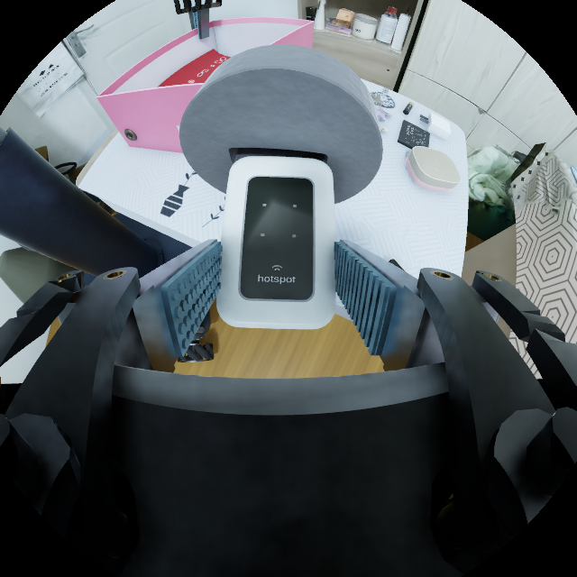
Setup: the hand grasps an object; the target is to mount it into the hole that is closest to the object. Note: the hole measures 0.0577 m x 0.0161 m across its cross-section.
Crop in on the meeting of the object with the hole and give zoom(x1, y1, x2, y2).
zoom(130, 110, 400, 380)
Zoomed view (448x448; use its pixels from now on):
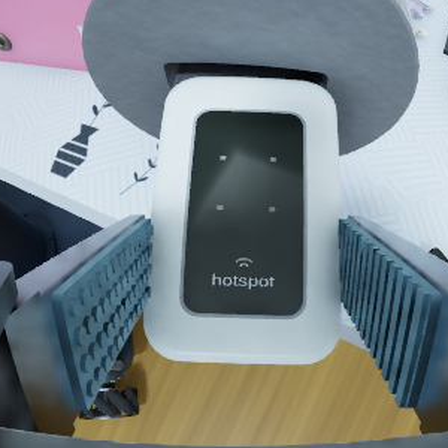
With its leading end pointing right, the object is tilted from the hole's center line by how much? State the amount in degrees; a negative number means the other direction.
-6
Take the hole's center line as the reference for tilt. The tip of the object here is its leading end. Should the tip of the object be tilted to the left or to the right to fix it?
The tip should be tilted to the right.
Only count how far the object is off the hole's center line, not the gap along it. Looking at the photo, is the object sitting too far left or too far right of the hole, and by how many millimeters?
Too far right, 2.8 mm
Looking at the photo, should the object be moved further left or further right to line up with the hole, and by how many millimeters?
Further left, 2.8 mm
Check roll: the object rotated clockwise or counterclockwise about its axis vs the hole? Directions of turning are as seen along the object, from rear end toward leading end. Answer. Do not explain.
Clockwise
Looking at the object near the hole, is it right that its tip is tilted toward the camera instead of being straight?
Yes
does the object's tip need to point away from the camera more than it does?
yes
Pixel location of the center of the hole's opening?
(244, 80)
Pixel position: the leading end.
(251, 86)
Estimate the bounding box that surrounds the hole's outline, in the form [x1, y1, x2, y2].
[161, 62, 329, 103]
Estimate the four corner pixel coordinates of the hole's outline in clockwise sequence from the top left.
(161, 62), (329, 73), (323, 103), (170, 91)
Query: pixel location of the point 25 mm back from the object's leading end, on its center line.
(248, 147)
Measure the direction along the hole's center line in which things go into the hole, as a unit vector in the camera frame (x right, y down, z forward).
[0.12, -0.97, 0.21]
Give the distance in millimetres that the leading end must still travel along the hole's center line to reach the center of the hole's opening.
2.7 mm
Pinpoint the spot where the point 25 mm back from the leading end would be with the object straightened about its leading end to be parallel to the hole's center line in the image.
(241, 142)
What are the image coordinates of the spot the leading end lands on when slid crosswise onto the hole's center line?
(243, 85)
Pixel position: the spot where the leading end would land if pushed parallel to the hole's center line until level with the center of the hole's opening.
(252, 81)
